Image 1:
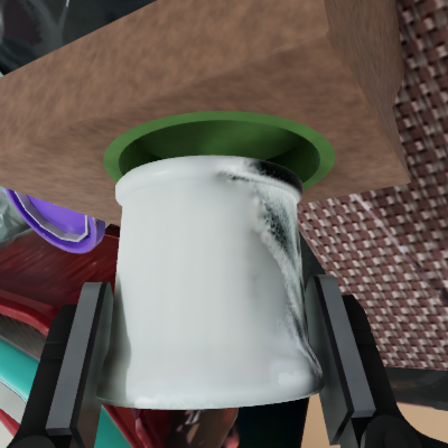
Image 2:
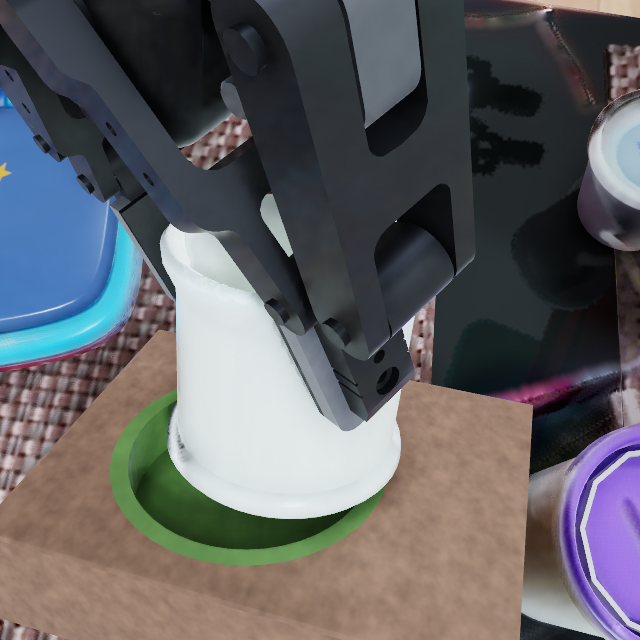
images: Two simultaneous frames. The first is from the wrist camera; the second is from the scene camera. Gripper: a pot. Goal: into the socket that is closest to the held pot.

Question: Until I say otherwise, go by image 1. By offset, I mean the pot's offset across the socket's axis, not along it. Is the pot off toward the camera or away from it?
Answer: away

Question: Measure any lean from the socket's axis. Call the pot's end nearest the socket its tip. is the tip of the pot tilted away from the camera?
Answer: no

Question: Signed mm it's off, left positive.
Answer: 3 mm

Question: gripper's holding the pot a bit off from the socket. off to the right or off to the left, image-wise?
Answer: to the left

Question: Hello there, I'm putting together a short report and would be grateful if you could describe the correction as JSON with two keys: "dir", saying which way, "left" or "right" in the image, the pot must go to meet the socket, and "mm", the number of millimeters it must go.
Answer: {"dir": "right", "mm": 3}
